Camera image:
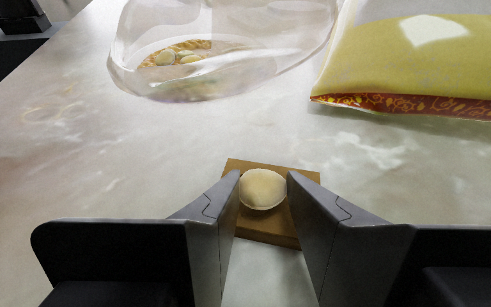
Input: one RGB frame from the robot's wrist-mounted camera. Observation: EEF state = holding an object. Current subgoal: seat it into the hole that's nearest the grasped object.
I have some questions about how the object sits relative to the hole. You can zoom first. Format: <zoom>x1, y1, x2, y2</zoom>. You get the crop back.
<zoom>210, 130, 340, 260</zoom>
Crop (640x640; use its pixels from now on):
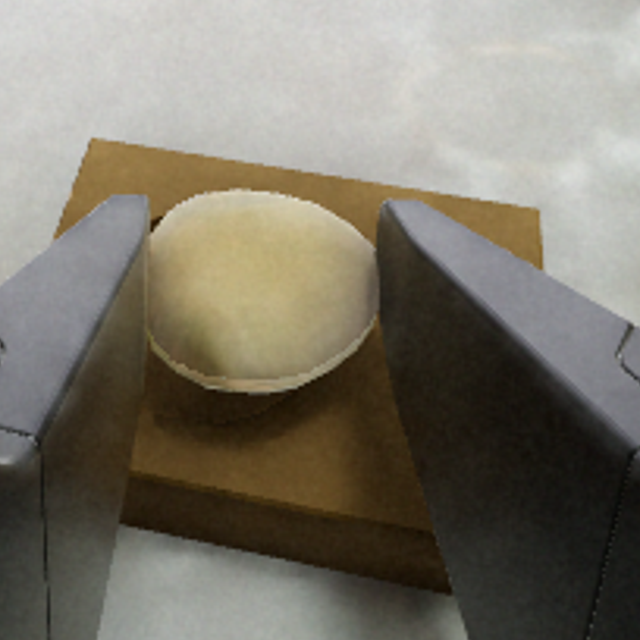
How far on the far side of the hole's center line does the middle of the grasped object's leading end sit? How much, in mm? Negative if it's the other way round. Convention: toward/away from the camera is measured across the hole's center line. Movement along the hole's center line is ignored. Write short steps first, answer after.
Leading end at [255, 309], hole at [215, 308]
Gap along the axis ≈ 6.5 mm
Pushed straight in, it lands at [251, 340]
Its miss has a component of 28.1 px toward the camera
Scale that way ≈ 7.03 px/mm
Offset = 28.1 / 7.03 = 4.0 mm
Answer: -4.0
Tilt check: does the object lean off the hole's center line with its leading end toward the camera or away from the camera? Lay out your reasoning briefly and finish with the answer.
Leading end at [255, 309]
10 mm back along its center line: [260, 246]
If it were straight, that would be at [261, 256]
The difference has a component of 10.3 px away from the camera
At about 7.38 px/mm, that's 10.3 / 7.38 = 1.4 mm
Its back end leans asin(1.4 / 10) = 8° that way, so its leading end points toward the camera
Answer: toward
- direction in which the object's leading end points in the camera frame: [-0.01, 0.80, 0.60]
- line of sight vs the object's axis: 42°
